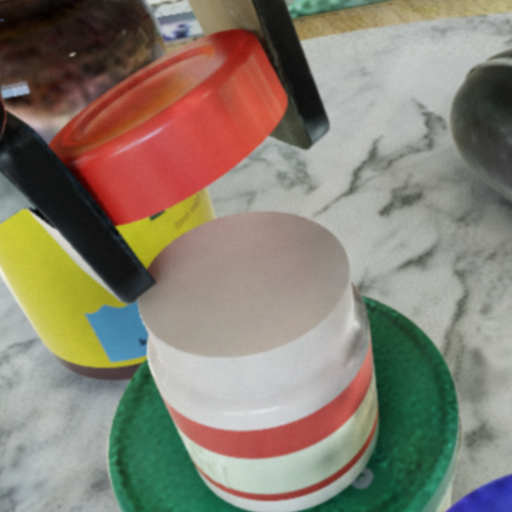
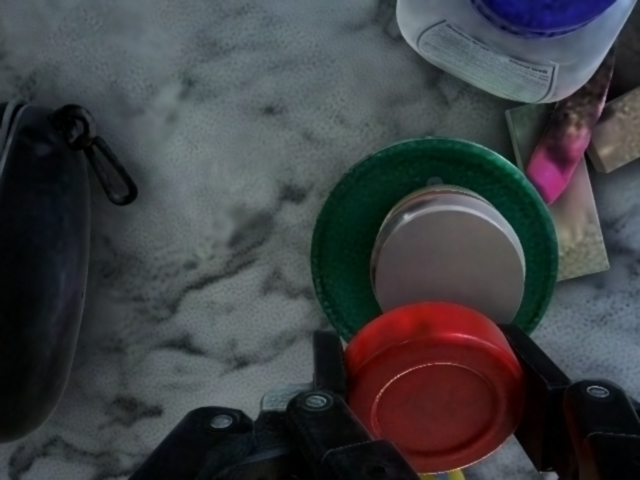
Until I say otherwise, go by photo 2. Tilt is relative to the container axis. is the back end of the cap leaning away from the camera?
yes

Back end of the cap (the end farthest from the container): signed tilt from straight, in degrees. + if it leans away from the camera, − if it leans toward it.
21°

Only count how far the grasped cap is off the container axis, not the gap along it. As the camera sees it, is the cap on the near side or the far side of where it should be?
the far side

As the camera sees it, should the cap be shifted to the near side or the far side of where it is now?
the near side

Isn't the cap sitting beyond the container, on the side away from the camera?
Yes

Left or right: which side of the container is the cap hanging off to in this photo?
left

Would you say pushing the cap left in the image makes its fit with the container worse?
Yes

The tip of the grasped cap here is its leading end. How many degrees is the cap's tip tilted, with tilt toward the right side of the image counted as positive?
-8°

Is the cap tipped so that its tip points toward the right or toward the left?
Its tip points toward the left.
